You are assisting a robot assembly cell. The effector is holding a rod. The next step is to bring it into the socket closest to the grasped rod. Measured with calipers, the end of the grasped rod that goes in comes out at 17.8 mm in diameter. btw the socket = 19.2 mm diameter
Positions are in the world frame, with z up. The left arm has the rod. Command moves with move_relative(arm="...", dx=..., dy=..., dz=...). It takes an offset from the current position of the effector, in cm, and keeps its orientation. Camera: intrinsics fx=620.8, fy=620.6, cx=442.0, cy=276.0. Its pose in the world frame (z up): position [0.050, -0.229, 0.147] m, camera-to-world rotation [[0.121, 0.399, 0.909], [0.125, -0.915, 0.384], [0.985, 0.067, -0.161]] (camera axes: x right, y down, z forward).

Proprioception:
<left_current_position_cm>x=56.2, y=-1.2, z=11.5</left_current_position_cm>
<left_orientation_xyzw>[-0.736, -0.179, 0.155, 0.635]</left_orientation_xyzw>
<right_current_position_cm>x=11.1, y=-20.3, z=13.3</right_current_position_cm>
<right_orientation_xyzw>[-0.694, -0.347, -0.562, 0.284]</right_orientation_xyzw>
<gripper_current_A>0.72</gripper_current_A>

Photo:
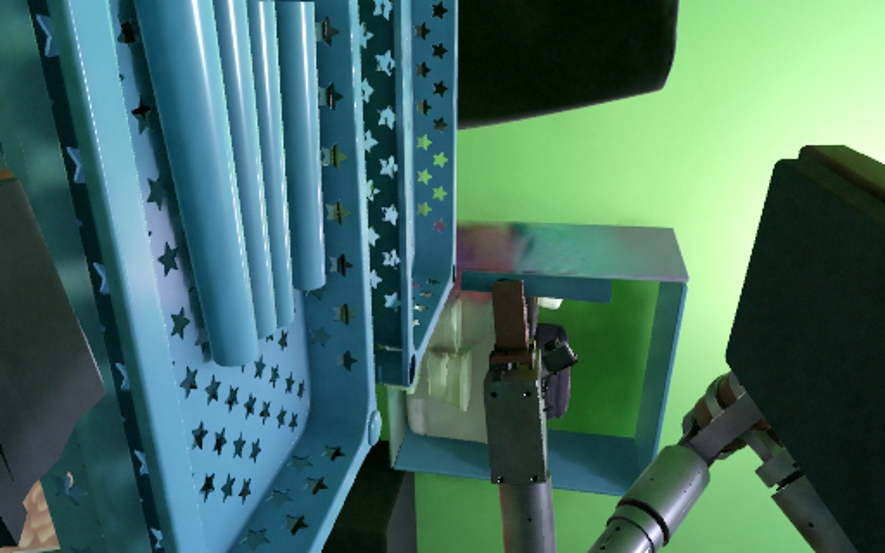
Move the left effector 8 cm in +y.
move_relative(arm="left", dx=0.0, dy=8.0, dz=0.0)
